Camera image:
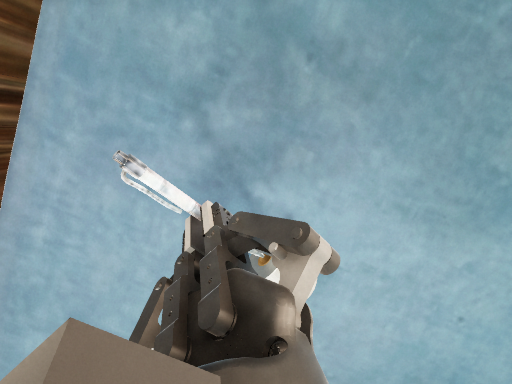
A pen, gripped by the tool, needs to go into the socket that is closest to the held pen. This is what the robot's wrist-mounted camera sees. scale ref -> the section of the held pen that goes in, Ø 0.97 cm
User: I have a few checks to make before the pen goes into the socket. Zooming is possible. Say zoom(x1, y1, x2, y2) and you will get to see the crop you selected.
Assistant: zoom(220, 220, 320, 320)
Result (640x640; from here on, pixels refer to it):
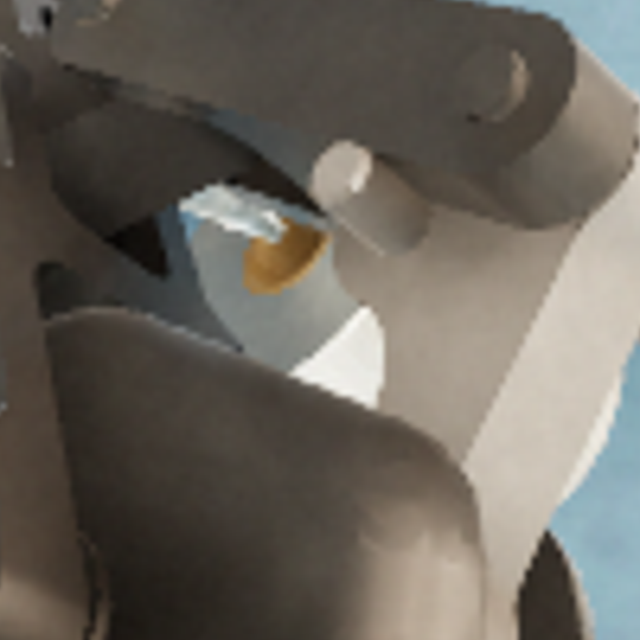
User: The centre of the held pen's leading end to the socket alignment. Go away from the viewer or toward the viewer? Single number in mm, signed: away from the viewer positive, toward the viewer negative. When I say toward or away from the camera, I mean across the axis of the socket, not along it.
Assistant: 0.0
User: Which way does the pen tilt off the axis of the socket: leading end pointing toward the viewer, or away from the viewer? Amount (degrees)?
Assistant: 12° away
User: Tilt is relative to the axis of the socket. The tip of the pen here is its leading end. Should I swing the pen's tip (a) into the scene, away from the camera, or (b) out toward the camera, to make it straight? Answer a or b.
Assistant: b
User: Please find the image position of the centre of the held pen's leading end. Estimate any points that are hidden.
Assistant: (276, 232)
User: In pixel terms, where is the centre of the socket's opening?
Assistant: (289, 241)
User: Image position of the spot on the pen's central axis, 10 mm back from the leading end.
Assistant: (230, 200)
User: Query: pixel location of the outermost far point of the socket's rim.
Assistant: (268, 223)
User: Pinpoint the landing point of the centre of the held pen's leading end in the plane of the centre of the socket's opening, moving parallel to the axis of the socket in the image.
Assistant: (288, 242)
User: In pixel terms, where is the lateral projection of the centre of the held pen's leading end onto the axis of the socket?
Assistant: (277, 231)
